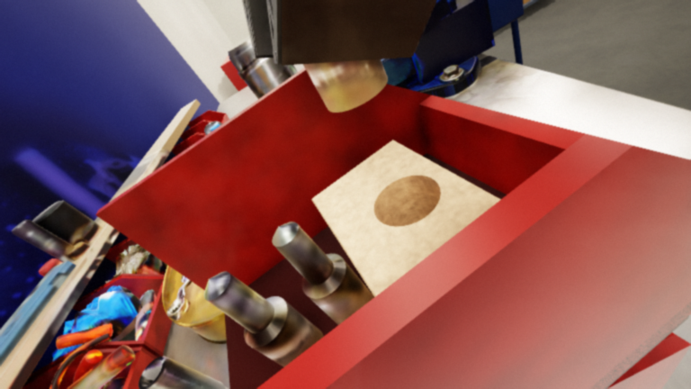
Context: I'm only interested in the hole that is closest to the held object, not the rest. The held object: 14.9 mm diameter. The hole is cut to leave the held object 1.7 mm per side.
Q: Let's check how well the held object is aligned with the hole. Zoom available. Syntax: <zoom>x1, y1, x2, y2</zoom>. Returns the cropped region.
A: <zoom>270, 0, 550, 280</zoom>
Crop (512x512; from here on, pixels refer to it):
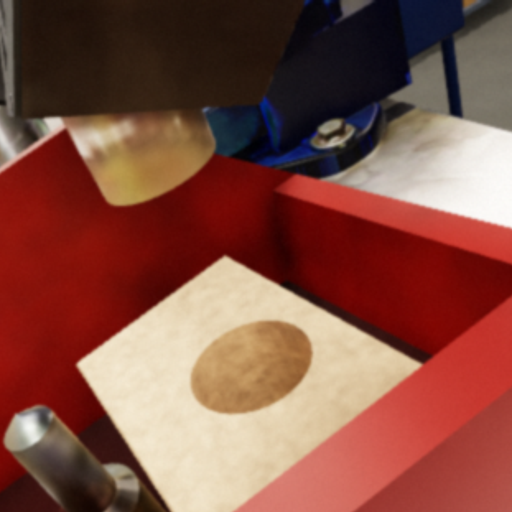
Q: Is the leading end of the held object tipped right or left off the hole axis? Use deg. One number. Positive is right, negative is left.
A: -0.8
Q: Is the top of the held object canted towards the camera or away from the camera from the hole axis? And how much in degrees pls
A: Towards, 0.9°
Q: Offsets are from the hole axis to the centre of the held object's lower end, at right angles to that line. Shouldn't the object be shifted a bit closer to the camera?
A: Yes
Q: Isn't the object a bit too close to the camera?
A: No
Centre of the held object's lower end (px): (158, 168)
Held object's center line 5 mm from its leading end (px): (140, 131)
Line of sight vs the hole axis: 48.5°
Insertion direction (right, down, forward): [0.45, 0.68, 0.57]
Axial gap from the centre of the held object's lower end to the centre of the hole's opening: 2.97 cm
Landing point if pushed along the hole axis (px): (241, 338)
